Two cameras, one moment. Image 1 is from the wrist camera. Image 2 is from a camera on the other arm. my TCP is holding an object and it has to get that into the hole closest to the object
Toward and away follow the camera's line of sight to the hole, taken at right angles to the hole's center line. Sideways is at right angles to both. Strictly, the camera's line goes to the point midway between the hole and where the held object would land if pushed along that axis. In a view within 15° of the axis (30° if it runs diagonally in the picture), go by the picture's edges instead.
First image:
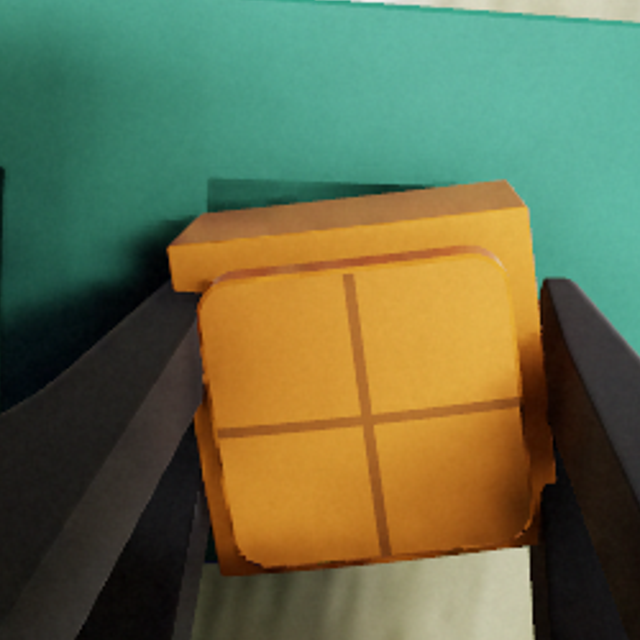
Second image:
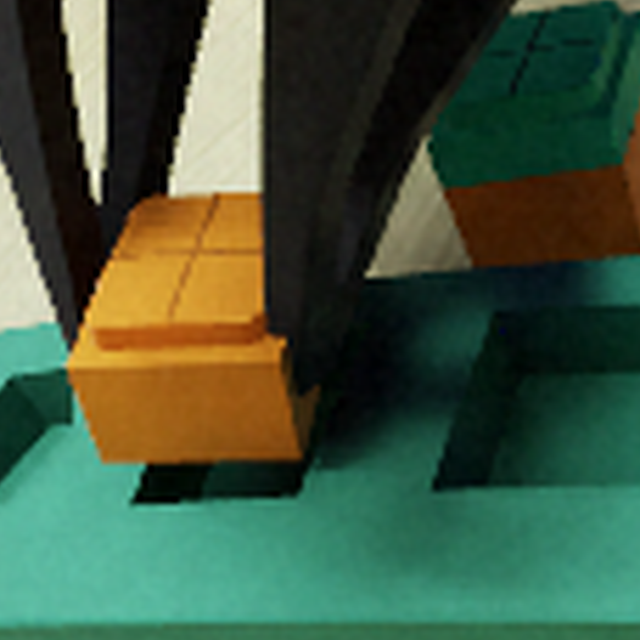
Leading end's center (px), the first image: (371, 347)
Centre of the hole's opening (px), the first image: (351, 332)
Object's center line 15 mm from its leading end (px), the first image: (369, 389)
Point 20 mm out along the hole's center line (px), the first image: (402, 372)
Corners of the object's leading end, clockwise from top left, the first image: (200, 213), (507, 179), (538, 470), (243, 502)
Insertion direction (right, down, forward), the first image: [-0.30, 0.05, 0.95]
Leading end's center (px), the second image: (224, 377)
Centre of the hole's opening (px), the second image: (247, 411)
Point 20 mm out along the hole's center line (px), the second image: (188, 320)
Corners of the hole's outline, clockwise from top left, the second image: (205, 339), (370, 321), (298, 496), (128, 506)
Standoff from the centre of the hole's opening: 8 mm
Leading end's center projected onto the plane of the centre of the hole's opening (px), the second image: (246, 410)
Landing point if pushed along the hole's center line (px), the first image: (354, 333)

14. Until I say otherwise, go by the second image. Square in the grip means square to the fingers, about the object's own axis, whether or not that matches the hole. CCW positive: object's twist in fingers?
+10°

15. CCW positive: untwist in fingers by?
-10°

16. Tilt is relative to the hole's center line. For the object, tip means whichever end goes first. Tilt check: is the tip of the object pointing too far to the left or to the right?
left

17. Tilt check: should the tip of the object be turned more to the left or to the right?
right

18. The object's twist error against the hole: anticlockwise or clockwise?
The twist error is anticlockwise.

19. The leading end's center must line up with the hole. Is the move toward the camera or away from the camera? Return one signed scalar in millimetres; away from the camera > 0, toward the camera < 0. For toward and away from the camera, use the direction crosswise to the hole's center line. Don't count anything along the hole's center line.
0
